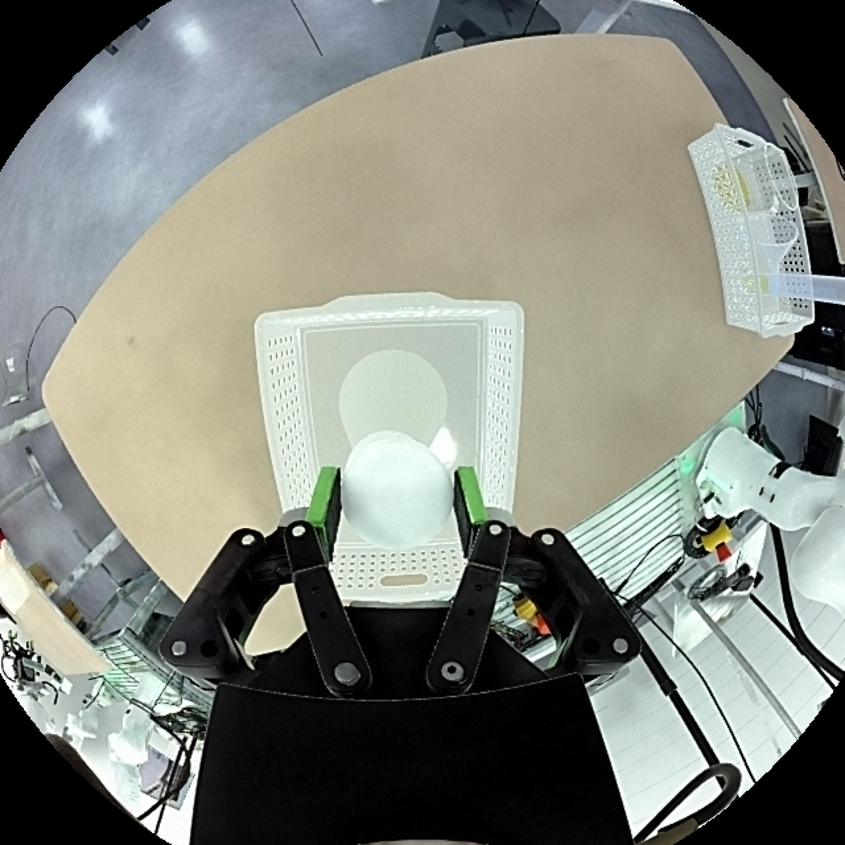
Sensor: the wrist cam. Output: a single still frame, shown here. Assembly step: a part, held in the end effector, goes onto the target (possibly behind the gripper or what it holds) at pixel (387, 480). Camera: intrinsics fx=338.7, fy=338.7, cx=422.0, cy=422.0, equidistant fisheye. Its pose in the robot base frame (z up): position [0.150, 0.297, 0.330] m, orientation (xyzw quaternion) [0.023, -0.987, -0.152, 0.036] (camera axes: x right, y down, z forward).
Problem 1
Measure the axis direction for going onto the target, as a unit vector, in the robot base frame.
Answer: [0.00, 0.00, -1.00]
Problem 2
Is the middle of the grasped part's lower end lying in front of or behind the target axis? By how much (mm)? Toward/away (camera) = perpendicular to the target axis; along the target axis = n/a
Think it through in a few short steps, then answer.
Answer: Leading end at [397, 491], target at [387, 480]
Gap along the axis ≈ 10.1 mm
Pushed straight on, it lands at [397, 482]
Its miss has a component of 0.7 px away from the viewer
Scale that way ≈ 1.7 px/mm
Offset = 0.7 / 1.7 = 0.4 mm
So: 0.4 mm behind
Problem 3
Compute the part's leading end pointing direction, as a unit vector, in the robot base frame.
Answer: [-0.01, 0.30, -0.95]
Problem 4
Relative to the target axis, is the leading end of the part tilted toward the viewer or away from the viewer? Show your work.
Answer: Leading end at [397, 491]
10 mm back along its center line: [397, 495]
If it were straight, that would be at [397, 501]
The difference has a component of 5.5 px toward the viewer
At about 1.84 px/mm, that's 5.5 / 1.84 = 3.0 mm
Its tail end leans asin(3.0 / 10) = 17° that way, so its leading end points away from the viewer
So: away
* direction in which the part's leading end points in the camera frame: [-0.07, 0.00, 1.00]
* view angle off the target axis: 28°
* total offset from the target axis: 5.0 mm
